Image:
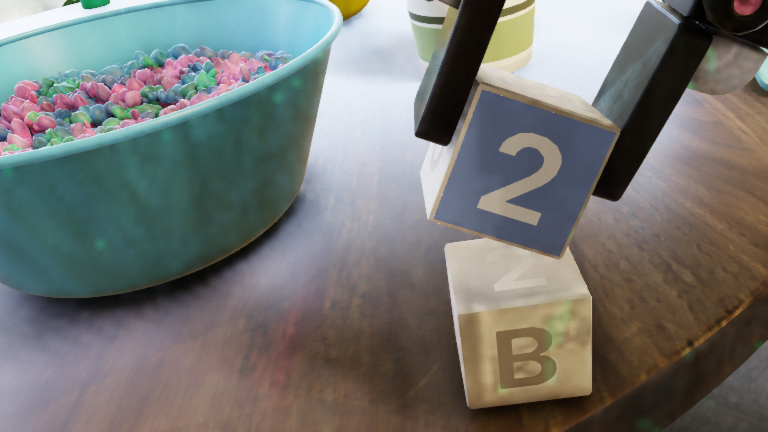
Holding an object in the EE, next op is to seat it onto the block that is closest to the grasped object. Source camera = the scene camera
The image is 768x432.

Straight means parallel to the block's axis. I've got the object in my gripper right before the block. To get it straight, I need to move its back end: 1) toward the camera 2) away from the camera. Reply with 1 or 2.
1
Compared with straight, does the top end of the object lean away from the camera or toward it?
away
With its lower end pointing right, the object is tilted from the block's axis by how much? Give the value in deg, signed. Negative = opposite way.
-25
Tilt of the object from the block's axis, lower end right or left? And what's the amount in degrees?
25 degrees left
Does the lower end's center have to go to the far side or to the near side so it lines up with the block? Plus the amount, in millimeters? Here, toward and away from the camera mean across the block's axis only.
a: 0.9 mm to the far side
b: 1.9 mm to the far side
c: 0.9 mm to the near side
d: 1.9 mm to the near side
b
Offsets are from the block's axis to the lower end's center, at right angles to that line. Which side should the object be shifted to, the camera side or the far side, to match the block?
The far side, 1.9 mm.
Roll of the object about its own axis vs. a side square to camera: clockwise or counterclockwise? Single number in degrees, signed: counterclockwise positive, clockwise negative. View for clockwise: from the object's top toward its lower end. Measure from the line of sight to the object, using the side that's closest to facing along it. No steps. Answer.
15
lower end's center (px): [484, 215]
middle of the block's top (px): [512, 266]
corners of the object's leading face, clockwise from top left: [418, 174], [532, 210], [562, 263], [425, 222]
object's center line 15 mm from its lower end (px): [510, 153]
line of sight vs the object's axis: 72 degrees
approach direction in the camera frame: [0.15, 0.86, 0.49]
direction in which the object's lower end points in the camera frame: [-0.31, 0.88, 0.35]
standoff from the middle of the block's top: 15.6 mm
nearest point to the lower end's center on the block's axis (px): [508, 209]
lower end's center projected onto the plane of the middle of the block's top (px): [490, 273]
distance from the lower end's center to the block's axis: 5.5 mm
